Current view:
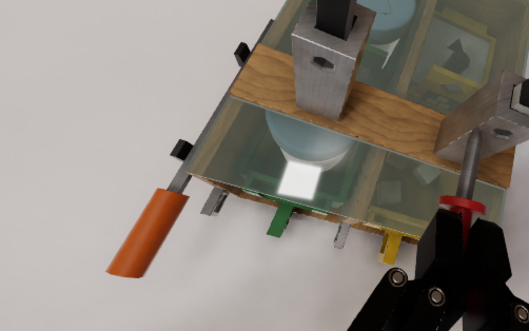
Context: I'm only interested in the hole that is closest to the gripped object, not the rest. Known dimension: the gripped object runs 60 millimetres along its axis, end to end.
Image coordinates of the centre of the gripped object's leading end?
[477, 129]
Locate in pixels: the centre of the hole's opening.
[502, 133]
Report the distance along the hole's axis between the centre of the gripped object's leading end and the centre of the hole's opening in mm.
1.4 mm
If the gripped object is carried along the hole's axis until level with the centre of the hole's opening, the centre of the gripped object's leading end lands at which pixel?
[478, 126]
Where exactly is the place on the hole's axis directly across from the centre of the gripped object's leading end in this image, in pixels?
[502, 137]
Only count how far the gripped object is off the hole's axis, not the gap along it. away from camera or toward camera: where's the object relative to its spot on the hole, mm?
toward camera, 2.1 mm
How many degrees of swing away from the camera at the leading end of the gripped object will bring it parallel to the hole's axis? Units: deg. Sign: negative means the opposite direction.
+3
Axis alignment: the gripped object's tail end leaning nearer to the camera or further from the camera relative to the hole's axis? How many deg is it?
Further, 3°
